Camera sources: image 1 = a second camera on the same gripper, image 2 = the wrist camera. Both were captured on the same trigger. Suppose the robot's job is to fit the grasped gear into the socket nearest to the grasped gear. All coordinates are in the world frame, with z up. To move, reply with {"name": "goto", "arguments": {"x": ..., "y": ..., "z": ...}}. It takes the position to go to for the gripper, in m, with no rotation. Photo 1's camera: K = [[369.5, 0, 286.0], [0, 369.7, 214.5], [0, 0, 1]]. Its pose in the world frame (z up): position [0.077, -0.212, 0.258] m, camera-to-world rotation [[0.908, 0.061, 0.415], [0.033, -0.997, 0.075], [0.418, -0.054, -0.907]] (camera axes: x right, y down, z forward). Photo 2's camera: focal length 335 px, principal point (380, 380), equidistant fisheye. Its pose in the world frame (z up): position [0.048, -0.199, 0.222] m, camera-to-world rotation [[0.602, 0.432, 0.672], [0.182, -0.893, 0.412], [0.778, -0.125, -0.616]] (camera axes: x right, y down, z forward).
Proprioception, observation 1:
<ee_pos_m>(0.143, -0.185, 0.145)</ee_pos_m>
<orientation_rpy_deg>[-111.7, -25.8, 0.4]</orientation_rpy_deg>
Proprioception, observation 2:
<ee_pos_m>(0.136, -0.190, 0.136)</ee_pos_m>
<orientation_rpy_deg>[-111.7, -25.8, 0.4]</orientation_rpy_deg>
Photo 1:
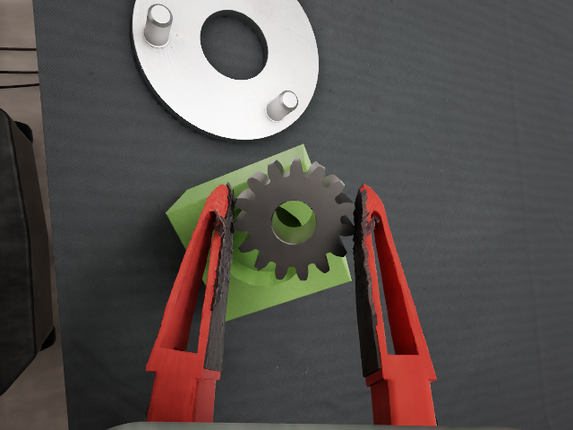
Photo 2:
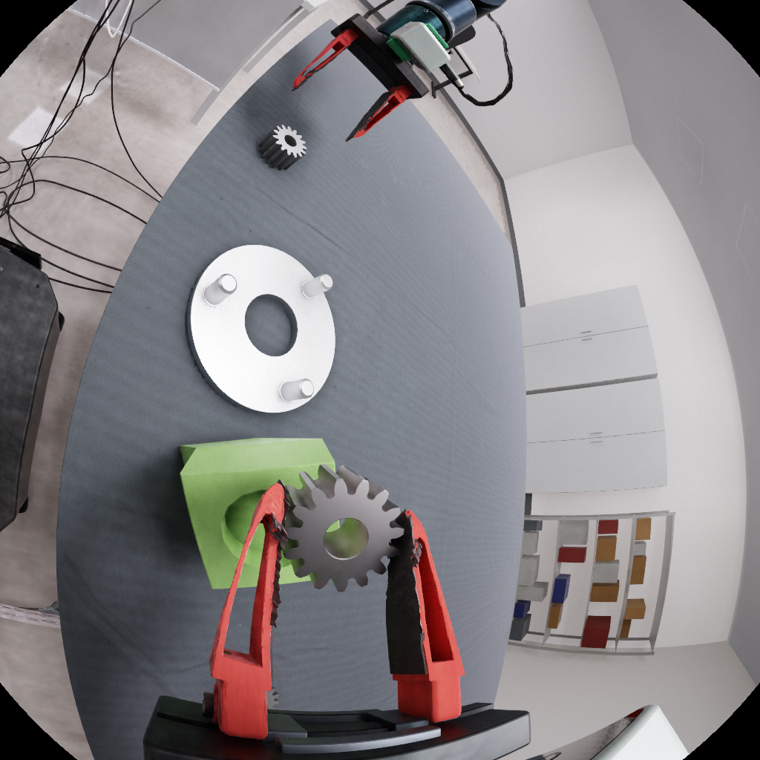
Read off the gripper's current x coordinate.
0.136
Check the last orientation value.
[-111.7, -25.8, 0.4]
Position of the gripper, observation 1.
(0.143, -0.185, 0.145)
